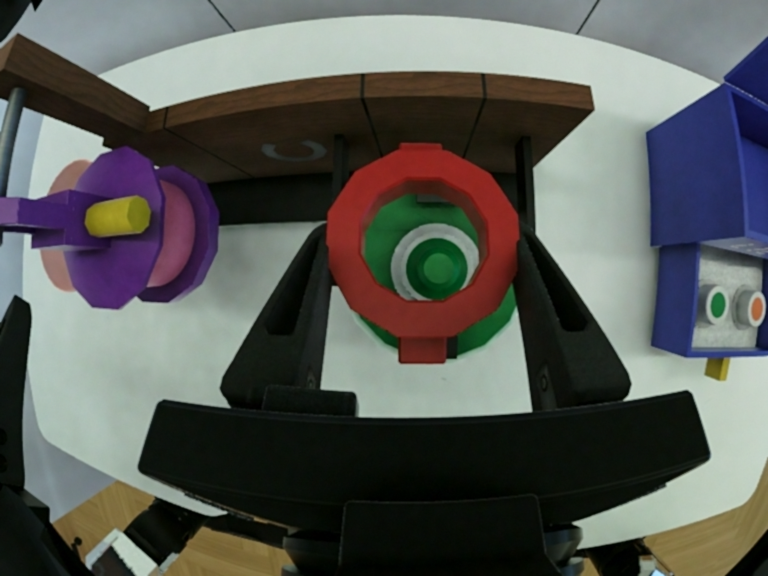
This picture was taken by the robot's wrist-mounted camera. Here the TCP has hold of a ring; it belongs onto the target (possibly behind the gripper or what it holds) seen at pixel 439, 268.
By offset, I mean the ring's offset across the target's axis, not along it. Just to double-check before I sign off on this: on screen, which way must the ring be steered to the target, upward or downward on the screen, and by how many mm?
Downward, 6.6 mm
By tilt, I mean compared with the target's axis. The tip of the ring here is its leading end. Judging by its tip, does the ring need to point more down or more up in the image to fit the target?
up
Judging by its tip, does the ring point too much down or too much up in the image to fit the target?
down
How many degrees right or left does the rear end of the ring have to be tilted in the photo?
3° left.
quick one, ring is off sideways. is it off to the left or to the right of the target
to the left
